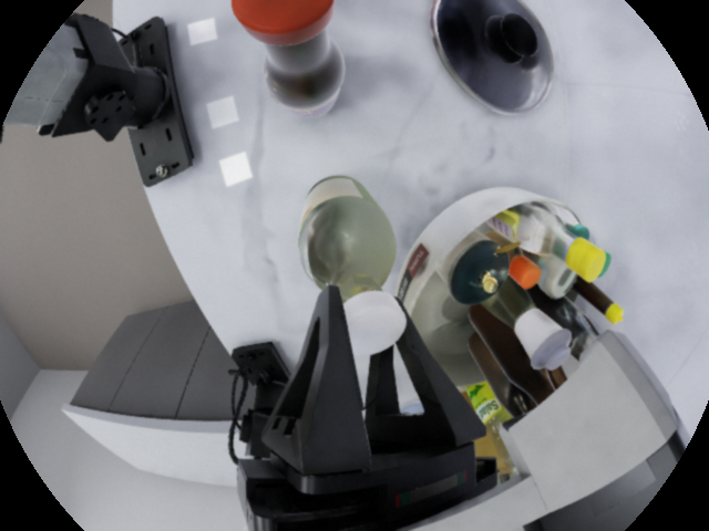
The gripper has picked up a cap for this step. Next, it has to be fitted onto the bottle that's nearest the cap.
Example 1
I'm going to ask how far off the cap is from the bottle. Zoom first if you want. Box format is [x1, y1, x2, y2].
[310, 260, 430, 380]
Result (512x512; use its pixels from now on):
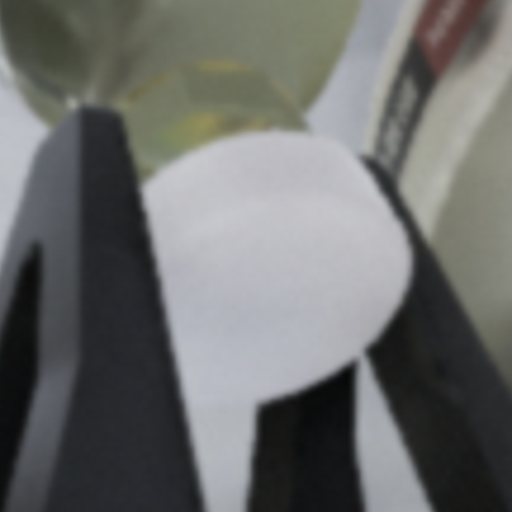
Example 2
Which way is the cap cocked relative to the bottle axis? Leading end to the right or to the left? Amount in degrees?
left, 7°
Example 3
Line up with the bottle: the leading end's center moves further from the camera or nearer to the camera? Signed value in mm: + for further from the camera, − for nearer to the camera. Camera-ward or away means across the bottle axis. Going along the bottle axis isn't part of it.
2.2
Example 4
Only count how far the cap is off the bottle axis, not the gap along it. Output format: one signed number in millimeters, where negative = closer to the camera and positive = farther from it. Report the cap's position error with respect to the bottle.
-2.2
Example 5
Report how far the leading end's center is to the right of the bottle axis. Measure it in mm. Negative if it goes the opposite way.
1.4
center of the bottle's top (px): (215, 189)
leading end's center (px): (240, 239)
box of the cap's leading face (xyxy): [99, 124, 373, 337]
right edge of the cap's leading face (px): (374, 193)
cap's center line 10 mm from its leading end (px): (269, 303)
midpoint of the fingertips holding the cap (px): (215, 151)
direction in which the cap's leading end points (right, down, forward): [-0.26, -0.52, 0.81]
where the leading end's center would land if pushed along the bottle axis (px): (223, 172)
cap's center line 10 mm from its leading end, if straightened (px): (256, 300)
